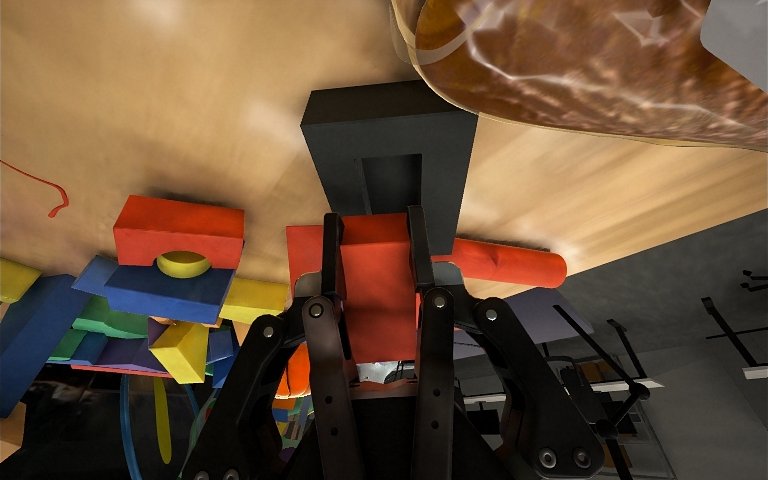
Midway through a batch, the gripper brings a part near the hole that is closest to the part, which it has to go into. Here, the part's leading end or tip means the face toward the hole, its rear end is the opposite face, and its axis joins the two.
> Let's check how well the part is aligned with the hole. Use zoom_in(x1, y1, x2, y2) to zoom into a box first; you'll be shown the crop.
zoom_in(190, 60, 520, 390)
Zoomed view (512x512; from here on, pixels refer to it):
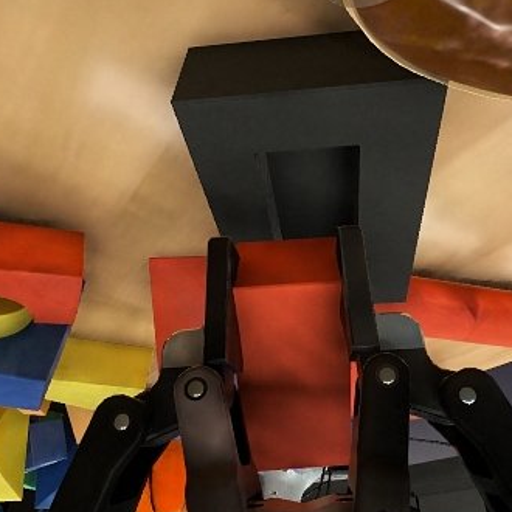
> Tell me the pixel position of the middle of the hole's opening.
(314, 223)
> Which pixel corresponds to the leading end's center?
(291, 326)
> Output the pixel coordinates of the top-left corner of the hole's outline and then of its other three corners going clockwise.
(254, 153), (360, 144), (357, 274), (282, 278)
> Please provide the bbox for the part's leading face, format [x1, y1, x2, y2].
[235, 235, 337, 400]
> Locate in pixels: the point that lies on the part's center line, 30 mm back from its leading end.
(294, 372)
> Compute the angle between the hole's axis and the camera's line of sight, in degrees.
46.1°
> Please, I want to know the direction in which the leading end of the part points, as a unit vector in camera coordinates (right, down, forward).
[-0.05, -0.43, 0.90]
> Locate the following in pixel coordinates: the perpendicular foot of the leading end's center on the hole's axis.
(316, 300)
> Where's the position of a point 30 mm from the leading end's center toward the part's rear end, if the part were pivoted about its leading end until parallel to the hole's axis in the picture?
(290, 398)
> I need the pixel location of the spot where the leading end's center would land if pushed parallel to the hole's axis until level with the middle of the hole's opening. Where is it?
(292, 252)
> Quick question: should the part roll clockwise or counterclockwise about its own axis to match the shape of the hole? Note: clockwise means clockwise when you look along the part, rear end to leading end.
counterclockwise
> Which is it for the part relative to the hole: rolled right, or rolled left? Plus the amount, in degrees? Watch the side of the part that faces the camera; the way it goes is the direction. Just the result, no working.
right, 3.4°
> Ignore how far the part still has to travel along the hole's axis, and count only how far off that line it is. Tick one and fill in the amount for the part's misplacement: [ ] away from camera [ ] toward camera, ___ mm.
Away from camera, 18.5 mm
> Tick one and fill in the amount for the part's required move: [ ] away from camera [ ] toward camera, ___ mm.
Toward camera, 18.5 mm
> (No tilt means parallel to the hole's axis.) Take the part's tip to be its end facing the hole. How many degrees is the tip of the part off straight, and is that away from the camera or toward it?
28.3°, away from the camera
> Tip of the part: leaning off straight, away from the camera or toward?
Away
